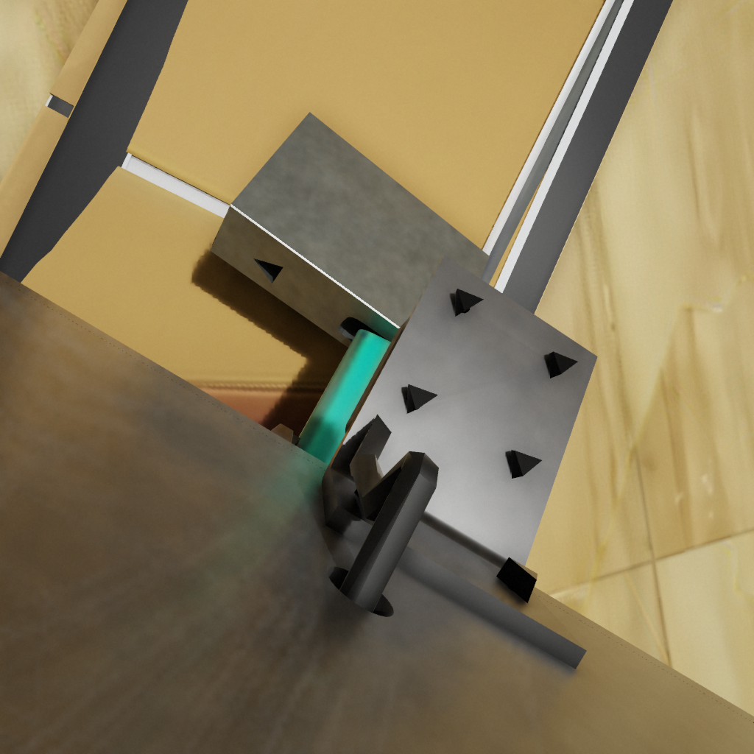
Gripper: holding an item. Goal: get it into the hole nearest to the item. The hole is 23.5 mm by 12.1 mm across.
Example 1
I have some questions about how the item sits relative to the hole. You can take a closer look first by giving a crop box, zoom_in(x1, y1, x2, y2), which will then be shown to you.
zoom_in(280, 260, 510, 490)
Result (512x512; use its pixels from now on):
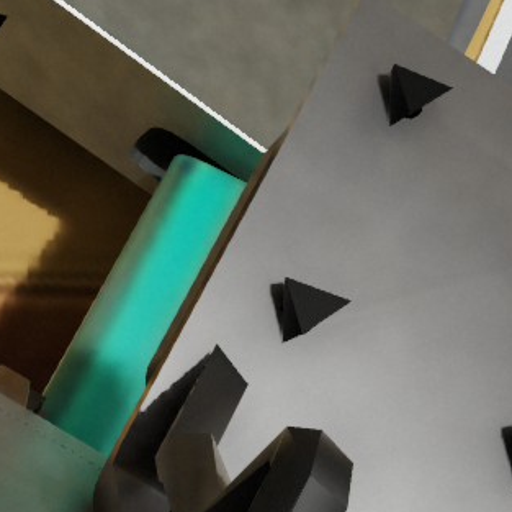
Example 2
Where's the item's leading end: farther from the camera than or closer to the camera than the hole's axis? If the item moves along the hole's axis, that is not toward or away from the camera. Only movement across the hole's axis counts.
Closer
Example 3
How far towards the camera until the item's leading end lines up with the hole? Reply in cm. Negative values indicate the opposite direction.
-0.17
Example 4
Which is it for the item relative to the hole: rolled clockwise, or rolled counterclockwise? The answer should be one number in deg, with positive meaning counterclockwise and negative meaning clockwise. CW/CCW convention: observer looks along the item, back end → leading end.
14
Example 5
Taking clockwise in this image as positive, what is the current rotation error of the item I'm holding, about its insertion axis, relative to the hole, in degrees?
-14°
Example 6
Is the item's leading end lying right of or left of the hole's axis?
Right
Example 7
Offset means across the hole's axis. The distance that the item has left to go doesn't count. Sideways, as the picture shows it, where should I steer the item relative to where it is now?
Further left
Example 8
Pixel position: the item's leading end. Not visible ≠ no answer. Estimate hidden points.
(240, 195)
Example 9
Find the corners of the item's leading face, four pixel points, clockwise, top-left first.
(184, 141), (316, 210), (292, 246), (167, 181)
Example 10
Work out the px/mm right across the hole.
6.7
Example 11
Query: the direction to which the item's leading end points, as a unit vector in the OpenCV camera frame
[0.37, -0.74, 0.56]
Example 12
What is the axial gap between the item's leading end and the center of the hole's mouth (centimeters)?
0.02 cm
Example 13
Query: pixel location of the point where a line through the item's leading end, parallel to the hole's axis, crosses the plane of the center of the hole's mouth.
(240, 194)
